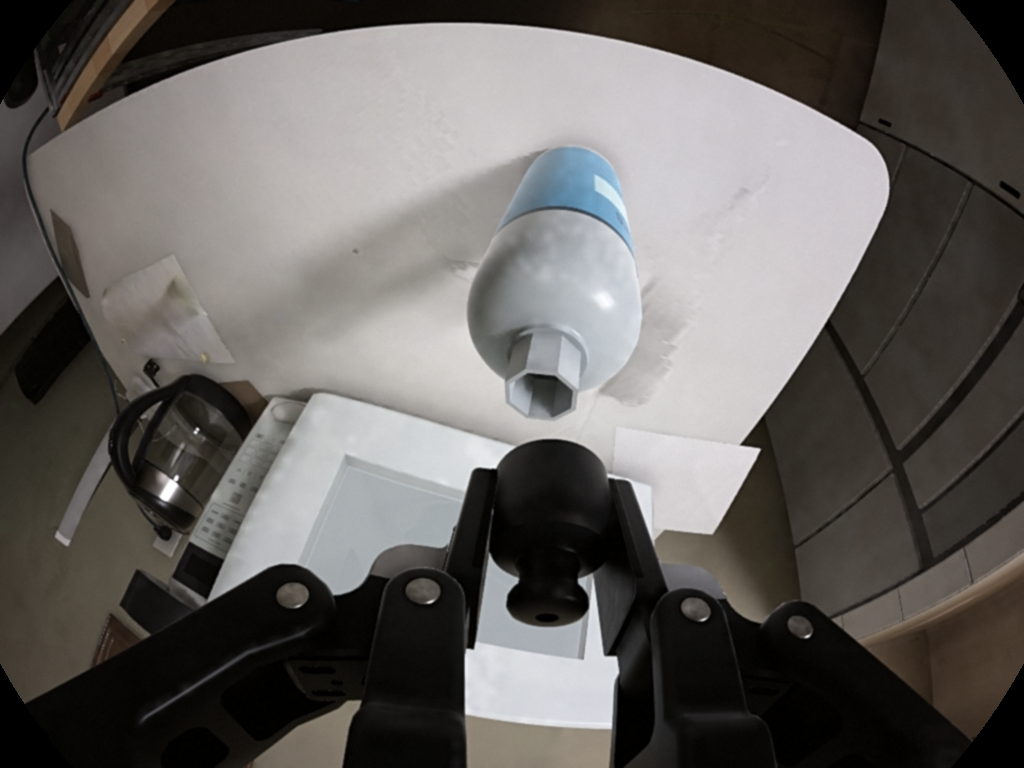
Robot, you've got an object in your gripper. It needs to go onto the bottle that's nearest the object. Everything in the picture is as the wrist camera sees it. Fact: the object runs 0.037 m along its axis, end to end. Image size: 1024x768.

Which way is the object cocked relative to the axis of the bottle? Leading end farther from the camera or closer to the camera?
farther
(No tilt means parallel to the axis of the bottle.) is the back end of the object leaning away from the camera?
no
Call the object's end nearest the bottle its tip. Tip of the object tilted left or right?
Left
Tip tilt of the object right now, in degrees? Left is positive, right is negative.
+4°
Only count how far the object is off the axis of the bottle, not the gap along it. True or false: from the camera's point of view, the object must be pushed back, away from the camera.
True
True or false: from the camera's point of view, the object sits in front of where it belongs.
True
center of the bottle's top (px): (540, 396)
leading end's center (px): (550, 478)
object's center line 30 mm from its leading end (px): (548, 587)
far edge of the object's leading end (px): (545, 513)
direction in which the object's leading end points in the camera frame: [0.08, -0.55, 0.83]
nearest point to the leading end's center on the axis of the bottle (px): (527, 477)
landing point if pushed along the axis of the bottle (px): (561, 397)
